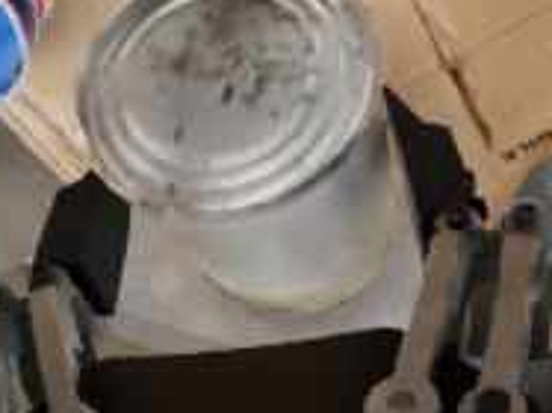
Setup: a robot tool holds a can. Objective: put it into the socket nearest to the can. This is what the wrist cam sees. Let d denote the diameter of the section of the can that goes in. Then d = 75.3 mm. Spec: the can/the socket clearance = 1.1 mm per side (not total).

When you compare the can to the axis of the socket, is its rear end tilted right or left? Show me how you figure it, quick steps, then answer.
Leading end at (291, 213)
50 mm back along its center line: (263, 153)
If it were straight, that would be at (307, 142)
The difference has a component of 39.7 px left
At about 3.48 px/mm, that's 39.7 / 3.48 = 11.4 mm
Its rear end leans asin(11.4 / 50) = 13° that way, so its leading end points right
=> left
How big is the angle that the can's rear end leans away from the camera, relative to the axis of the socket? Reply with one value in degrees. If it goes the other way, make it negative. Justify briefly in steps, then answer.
Leading end at (291, 213)
50 mm back along its center line: (263, 153)
If it were straight, that would be at (307, 142)
The difference has a component of 17.3 px toward the camera
At about 2.94 px/mm, that's 17.3 / 2.94 = 5.9 mm
Its rear end leans asin(5.9 / 50) = 7° that way, so its leading end points away from the camera
=> -7
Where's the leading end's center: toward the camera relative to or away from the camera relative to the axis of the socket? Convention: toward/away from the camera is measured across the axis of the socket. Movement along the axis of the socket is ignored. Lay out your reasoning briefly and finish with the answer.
Leading end at (291, 213), socket at (287, 226)
Gap along the axis ≈ 29.9 mm
Pushed straight in, it lands at (284, 245)
Its miss has a component of 18.8 px toward the camera
Scale that way ≈ 2.28 px/mm
Offset = 18.8 / 2.28 = 8.2 mm
=> toward
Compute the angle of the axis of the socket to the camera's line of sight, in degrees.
24°
